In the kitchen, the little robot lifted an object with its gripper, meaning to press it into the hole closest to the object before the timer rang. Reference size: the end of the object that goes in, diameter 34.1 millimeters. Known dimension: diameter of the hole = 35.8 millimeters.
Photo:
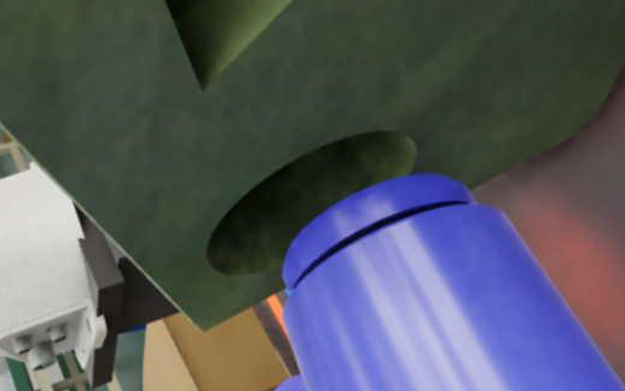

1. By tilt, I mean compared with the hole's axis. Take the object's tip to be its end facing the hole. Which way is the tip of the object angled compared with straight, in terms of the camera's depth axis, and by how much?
Away from the camera, 5°
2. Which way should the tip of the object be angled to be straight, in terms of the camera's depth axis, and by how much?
Toward the camera, 5°
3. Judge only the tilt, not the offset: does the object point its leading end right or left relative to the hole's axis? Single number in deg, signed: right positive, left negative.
5
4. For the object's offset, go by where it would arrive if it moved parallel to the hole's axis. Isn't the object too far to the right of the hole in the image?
Yes
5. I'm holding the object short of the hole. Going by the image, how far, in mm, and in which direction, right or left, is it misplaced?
6 mm, right
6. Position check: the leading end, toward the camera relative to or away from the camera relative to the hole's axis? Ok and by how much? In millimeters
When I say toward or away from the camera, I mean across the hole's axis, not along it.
toward, 6 mm
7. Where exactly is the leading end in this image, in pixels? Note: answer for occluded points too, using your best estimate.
(369, 225)
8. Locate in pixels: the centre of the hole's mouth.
(313, 209)
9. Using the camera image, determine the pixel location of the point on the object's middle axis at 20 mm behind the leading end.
(436, 358)
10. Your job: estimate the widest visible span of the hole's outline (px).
238 px
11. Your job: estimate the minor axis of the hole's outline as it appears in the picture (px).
91 px
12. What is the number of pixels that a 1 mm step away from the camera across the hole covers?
2.5
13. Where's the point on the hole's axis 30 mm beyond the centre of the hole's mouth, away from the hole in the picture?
(421, 389)
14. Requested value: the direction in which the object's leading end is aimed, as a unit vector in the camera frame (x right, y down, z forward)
[-0.33, -0.80, 0.51]
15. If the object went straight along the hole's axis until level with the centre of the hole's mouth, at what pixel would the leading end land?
(338, 176)
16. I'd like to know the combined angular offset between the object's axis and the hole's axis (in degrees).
7°
